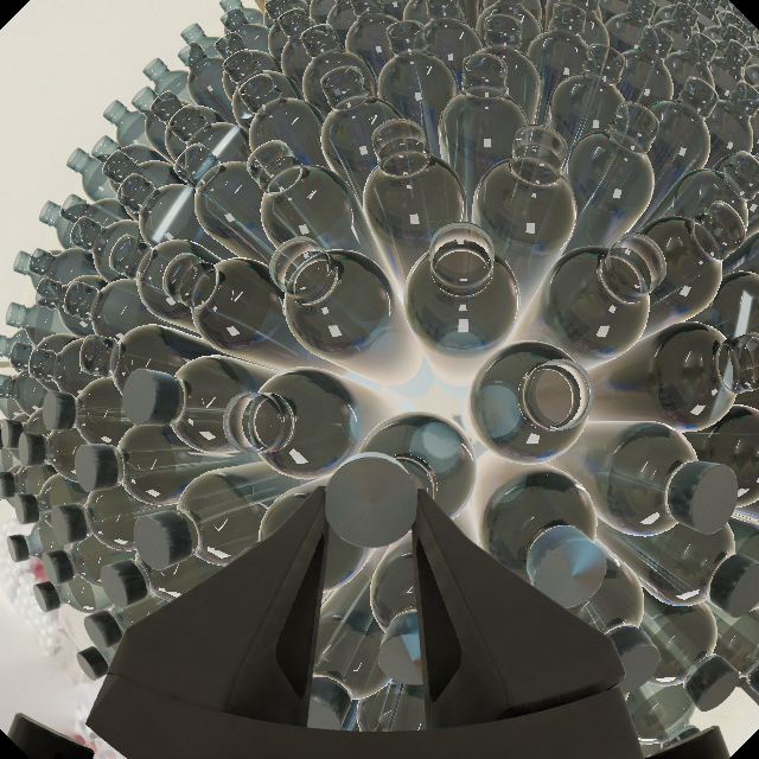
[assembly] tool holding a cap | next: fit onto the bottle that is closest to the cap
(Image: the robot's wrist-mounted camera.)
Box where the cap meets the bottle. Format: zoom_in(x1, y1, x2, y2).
zoom_in(280, 380, 490, 590)
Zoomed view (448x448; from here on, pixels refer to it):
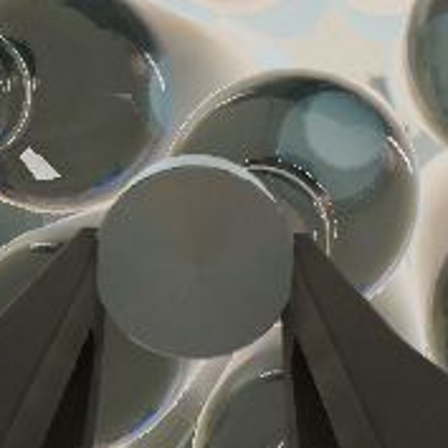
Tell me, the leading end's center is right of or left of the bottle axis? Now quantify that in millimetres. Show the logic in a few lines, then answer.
Leading end at [195, 241], bottle at [248, 247]
Gap along the axis ≈ 6.3 mm
Pushed straight on, it lands at [204, 234]
Its miss has a component of 43.9 px left
Scale that way ≈ 6.0 px/mm
Offset = 43.9 / 6.0 = 7.3 mm
Answer: Left, 7.3 mm
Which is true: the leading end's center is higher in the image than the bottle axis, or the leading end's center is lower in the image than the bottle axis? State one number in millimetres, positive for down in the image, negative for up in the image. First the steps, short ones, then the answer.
Leading end at [195, 241], bottle at [248, 247]
Gap along the axis ≈ 6.3 mm
Pushed straight on, it lands at [204, 234]
Its miss has a component of 11.6 px up in the image
Scale that way ≈ 5.89 px/mm
Offset = 11.6 / 5.89 = 2.0 mm
Answer: -2.0
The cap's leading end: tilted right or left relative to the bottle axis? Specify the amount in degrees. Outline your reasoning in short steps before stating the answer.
Leading end at [195, 241]
10 mm back along its center line: [194, 255]
If it were straight, that would be at [178, 255]
The difference has a component of 15.7 px right
At about 6.75 px/mm, that's 15.7 / 6.75 = 2.3 mm
Its back end leans asin(2.3 / 10) = 13° that way, so its leading end points left
Answer: Left, 13°
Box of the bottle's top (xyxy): [176, 174, 323, 318]
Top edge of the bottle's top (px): [248, 173]
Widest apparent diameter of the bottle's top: 148 px
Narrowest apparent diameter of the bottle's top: 142 px
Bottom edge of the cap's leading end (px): [195, 325]
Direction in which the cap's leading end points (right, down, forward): [-0.02, 0.12, 0.99]
